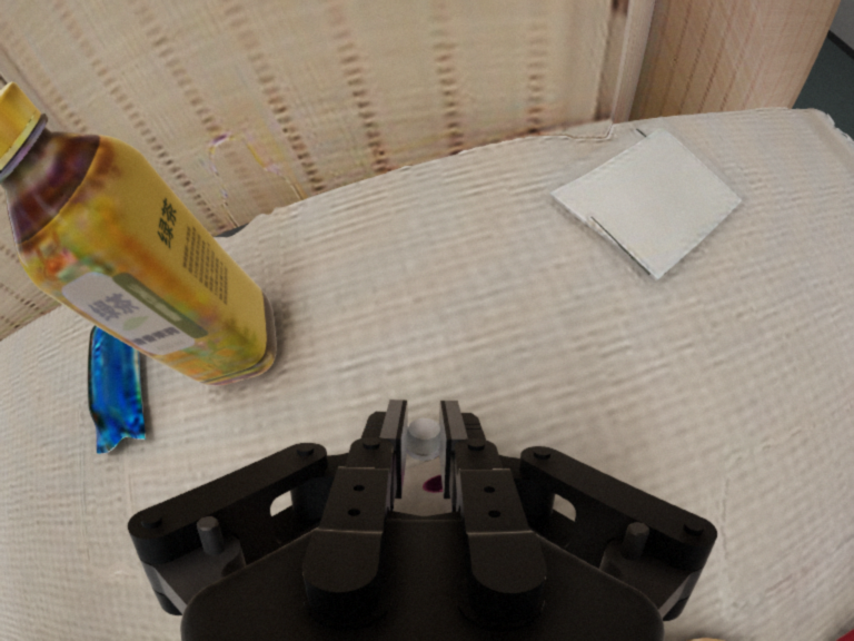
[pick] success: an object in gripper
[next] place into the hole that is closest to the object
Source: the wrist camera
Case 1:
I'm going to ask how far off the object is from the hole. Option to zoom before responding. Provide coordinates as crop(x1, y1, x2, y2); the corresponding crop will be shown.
crop(380, 410, 500, 530)
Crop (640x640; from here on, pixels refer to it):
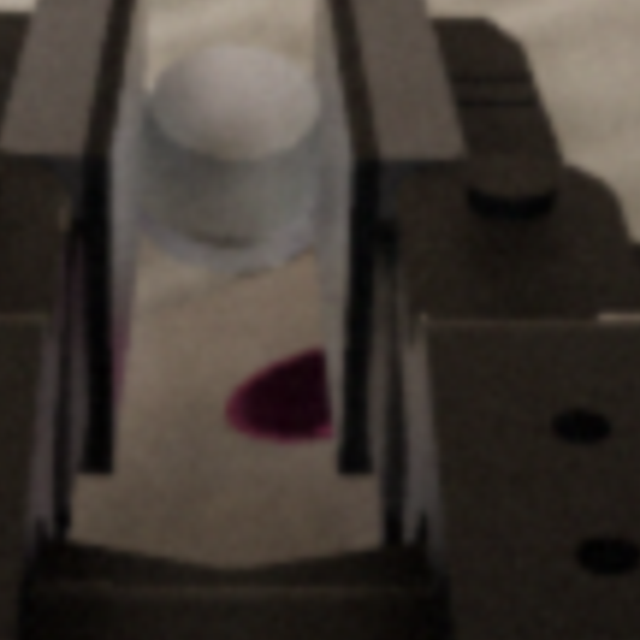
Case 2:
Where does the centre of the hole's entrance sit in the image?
(334, 388)
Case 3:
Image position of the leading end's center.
(230, 203)
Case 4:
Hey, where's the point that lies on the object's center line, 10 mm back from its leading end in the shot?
(233, 106)
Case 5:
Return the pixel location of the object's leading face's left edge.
(134, 213)
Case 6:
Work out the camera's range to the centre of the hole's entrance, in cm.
17.2 cm
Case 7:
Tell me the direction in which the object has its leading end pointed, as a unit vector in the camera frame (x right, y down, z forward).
[-0.02, 0.88, 0.47]
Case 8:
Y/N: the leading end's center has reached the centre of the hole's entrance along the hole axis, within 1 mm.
no
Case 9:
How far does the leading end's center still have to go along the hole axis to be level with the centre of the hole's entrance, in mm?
17.7 mm
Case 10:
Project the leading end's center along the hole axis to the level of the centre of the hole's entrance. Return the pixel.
(285, 412)
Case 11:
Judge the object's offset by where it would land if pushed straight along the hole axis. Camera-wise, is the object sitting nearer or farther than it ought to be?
nearer
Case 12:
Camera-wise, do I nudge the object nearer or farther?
farther
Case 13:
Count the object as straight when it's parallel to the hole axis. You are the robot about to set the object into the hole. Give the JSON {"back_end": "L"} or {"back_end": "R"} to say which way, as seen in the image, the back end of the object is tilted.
{"back_end": "R"}
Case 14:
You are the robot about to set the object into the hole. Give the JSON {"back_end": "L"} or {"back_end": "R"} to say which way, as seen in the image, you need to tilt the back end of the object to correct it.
{"back_end": "L"}
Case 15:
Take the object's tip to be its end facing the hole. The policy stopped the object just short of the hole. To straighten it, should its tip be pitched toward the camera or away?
Its tip should be pitched toward the camera.
